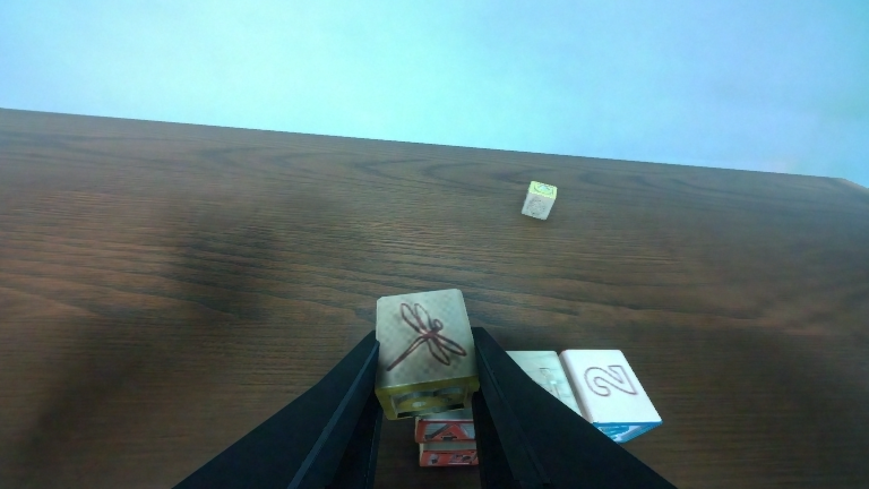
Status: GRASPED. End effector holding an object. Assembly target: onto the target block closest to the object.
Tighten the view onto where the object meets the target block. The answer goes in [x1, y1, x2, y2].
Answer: [310, 190, 590, 470]
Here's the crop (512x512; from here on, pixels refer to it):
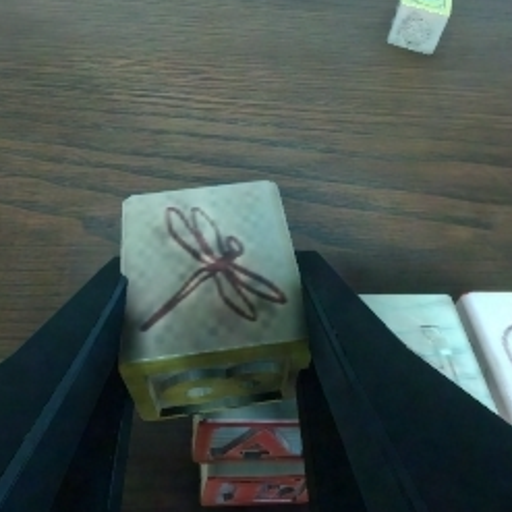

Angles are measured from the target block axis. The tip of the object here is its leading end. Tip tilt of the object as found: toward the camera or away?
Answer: As found, the tip is tilted 4° away from the camera.

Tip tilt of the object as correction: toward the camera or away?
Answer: As correction, the tip should be tilted 4° toward the camera.

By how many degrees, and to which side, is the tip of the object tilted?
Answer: 5° to the right

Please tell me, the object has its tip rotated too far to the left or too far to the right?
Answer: Too far to the right.

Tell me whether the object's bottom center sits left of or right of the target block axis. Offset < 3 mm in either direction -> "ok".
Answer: Left

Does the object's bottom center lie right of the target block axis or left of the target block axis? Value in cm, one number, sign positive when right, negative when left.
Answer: -1.18

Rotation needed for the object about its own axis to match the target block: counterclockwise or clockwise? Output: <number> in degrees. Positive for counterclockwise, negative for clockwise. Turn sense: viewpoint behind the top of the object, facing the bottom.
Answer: -6

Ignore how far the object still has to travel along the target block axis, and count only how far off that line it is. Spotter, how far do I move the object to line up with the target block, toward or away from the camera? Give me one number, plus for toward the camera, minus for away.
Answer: -4.1 mm

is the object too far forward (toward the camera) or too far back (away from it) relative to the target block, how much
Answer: too far forward, 4.1 mm

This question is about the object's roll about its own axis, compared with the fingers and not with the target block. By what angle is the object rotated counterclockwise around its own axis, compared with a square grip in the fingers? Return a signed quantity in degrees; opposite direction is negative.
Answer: 7
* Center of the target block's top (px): (267, 345)
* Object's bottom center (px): (214, 330)
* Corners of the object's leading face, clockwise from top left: (142, 272), (269, 255), (299, 399), (144, 423)
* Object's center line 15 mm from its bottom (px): (211, 298)
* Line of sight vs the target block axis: 25 degrees
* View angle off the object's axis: 22 degrees
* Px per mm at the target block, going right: 4.6
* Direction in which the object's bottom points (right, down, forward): [0.01, 0.72, 0.69]
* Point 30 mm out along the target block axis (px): (291, 274)
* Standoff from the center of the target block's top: 0.81 cm
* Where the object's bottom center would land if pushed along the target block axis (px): (211, 346)
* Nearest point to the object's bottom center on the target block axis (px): (272, 328)
